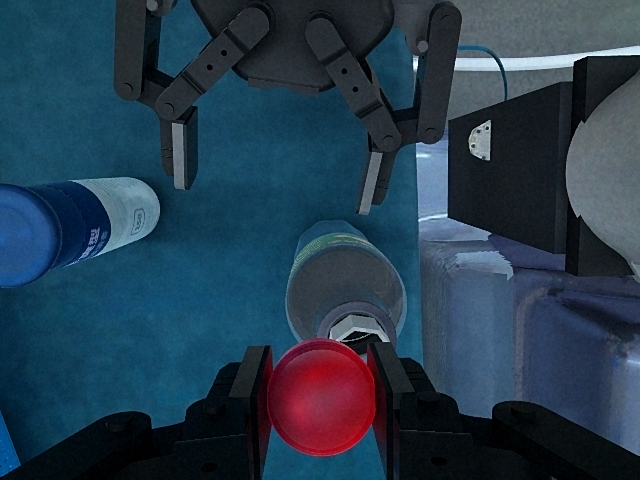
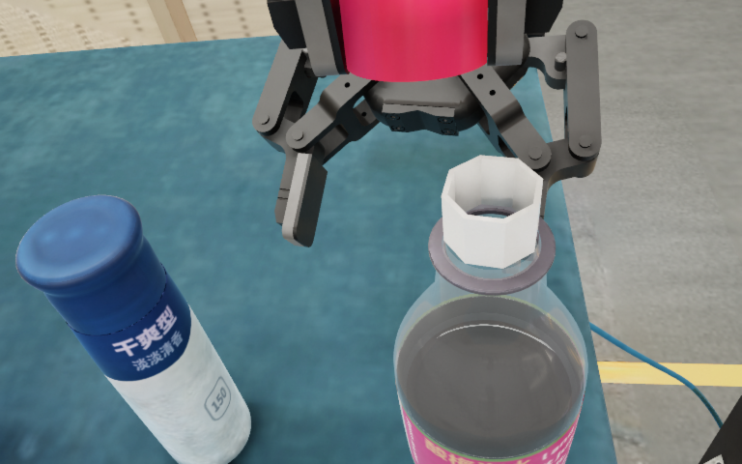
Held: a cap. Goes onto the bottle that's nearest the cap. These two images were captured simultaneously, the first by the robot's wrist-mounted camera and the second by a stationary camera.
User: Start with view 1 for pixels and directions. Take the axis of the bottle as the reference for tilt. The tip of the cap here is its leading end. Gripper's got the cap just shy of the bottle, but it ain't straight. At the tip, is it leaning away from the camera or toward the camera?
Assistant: Away

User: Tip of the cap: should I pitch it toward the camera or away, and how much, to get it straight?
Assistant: Toward, 15°

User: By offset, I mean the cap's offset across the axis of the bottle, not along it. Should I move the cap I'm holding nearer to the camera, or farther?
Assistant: I should move it farther.

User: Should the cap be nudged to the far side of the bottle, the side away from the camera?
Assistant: Yes

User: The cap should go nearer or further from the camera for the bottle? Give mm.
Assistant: Further, 6.0 mm.

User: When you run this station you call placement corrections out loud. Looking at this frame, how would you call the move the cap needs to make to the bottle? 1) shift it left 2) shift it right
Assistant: 2
